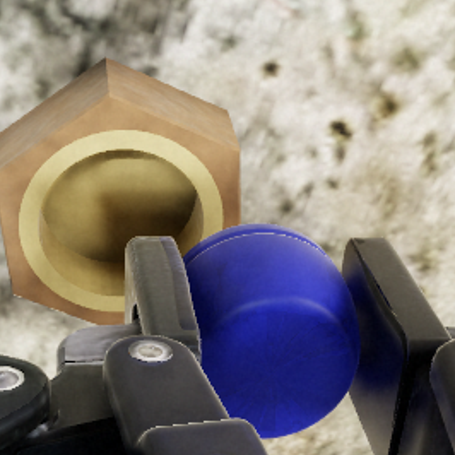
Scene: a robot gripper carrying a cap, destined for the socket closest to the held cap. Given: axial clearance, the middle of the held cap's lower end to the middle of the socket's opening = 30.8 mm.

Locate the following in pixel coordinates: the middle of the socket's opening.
[120, 226]
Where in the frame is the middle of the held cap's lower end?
[248, 300]
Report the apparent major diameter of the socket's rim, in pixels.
166 px
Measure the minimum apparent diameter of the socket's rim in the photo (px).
146 px
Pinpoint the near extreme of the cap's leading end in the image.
[237, 221]
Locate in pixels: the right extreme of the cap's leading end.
[336, 283]
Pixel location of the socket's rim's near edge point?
[104, 151]
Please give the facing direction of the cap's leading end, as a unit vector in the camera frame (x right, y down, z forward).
[-0.01, -0.55, 0.84]
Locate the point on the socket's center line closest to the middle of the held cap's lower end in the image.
[129, 313]
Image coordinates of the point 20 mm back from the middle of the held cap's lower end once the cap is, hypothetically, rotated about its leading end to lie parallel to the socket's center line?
[267, 370]
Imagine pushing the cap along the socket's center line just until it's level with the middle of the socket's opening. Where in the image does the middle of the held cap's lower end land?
[225, 214]
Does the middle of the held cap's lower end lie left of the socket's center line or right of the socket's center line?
right
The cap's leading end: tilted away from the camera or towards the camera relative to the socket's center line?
away
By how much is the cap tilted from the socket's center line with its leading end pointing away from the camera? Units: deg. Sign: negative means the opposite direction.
5
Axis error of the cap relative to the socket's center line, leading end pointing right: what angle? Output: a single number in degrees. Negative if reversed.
-1
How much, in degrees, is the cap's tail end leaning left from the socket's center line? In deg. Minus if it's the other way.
-1
